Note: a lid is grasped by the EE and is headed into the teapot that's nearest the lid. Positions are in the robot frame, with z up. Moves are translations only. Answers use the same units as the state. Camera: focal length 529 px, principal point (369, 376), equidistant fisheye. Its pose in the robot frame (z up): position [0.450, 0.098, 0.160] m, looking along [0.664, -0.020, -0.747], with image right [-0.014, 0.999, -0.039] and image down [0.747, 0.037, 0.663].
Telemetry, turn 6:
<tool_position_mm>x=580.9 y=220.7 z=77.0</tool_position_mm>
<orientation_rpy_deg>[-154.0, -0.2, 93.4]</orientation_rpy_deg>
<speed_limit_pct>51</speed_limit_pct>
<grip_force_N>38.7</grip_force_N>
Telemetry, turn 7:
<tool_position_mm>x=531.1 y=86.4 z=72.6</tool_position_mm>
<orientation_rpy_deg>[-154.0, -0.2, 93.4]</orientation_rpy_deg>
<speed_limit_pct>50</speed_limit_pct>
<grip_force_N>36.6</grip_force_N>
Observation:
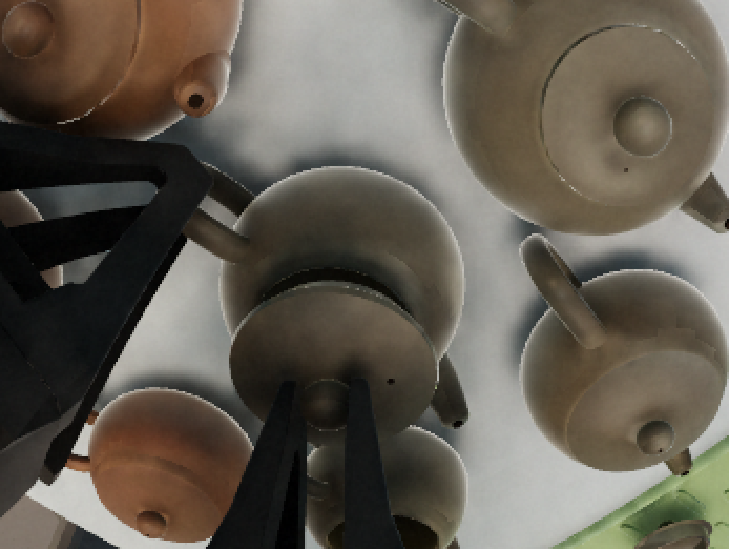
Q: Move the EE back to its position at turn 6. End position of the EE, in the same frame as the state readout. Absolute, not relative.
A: x=580.9 y=220.7 z=77.0
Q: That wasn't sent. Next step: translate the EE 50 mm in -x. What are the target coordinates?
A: x=481.1 y=86.4 z=72.6
